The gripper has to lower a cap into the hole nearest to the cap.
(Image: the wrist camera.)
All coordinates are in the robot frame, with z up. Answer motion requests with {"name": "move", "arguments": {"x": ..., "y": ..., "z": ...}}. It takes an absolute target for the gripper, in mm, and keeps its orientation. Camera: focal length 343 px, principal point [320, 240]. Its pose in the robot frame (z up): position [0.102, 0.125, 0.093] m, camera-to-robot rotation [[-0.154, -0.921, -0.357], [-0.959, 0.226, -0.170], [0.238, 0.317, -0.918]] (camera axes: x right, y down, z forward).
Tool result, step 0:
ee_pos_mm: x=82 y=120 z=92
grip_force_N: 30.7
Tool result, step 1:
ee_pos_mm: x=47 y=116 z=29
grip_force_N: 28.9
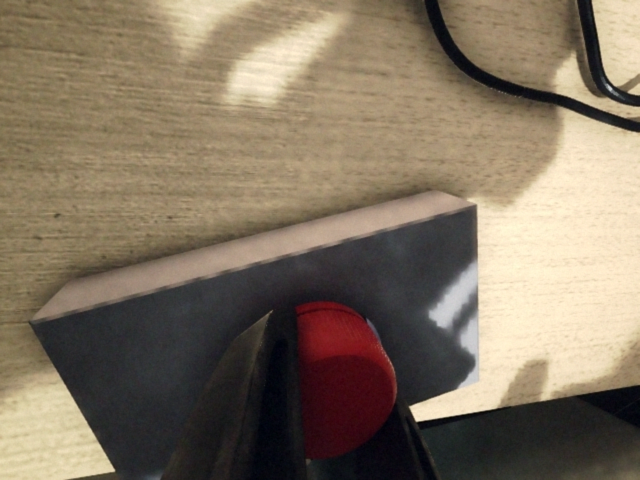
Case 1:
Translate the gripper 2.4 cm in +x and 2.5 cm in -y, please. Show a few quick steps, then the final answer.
Now at x=47 y=116 z=29
Move by x=24 y=-25 z=0
x: 47 + 24 = 71
y: 116 - 25 = 91
z: 29 + 0 = 29
=> {"name": "move", "arguments": {"x": 71, "y": 91, "z": 29}}
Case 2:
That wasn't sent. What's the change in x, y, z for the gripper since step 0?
x=-35 y=-4 z=-63
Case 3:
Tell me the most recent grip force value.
28.9 N
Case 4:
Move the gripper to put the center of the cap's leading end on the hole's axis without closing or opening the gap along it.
{"name": "move", "arguments": {"x": 41, "y": 115, "z": 29}}
